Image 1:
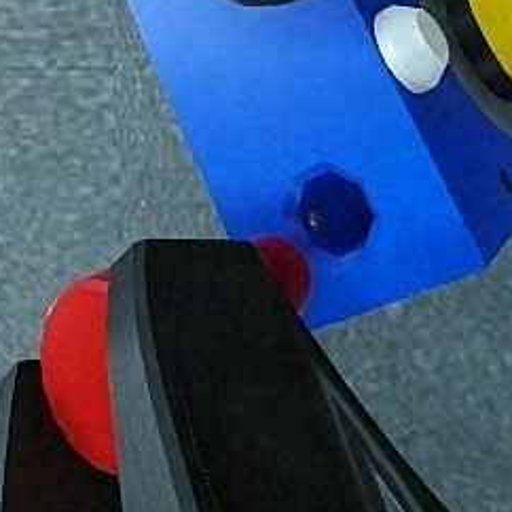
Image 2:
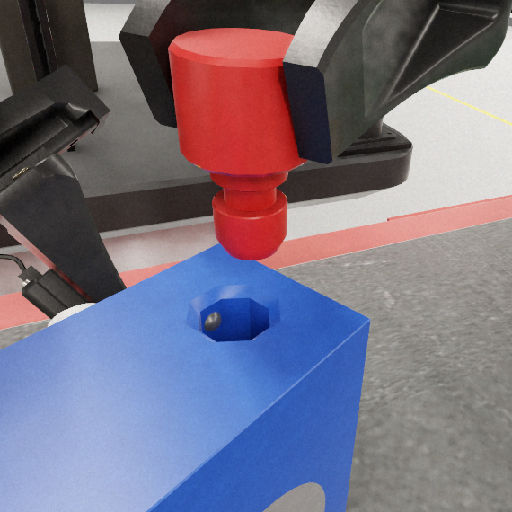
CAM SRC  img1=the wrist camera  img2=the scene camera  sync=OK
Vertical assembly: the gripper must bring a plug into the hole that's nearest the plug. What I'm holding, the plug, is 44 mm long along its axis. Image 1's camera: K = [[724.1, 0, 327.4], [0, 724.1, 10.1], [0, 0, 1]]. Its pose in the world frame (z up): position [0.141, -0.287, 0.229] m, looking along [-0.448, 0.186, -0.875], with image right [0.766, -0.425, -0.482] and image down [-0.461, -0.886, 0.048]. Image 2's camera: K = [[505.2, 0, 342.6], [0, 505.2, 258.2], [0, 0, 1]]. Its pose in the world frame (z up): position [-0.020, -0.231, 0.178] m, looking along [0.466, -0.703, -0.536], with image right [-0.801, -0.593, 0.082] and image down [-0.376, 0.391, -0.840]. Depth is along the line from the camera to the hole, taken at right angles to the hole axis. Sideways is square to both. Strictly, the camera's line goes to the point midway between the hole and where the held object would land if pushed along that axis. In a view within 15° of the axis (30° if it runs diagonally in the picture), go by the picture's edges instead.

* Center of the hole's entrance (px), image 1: [329, 217]
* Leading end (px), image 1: [284, 271]
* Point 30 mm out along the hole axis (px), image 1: [245, 269]
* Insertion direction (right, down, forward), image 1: [0.48, -0.05, 0.87]
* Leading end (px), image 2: [252, 246]
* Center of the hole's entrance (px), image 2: [234, 311]
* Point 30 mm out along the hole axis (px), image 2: [229, 200]
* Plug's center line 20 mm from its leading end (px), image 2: [249, 165]
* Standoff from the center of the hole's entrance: 1.77 cm
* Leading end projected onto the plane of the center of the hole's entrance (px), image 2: [253, 307]
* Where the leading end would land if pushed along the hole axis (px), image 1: [330, 240]
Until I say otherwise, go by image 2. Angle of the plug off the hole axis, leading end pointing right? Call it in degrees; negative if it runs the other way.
1
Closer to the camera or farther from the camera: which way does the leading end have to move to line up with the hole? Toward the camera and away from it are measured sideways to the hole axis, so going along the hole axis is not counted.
Closer
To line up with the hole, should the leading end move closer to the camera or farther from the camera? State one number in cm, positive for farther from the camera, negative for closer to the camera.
-0.13
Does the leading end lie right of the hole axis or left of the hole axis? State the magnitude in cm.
0.46 cm right
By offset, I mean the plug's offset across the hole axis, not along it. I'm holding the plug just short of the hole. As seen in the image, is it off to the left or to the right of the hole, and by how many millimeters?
To the right, 4.6 mm
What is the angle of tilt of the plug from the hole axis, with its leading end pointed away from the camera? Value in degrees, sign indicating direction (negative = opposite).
2
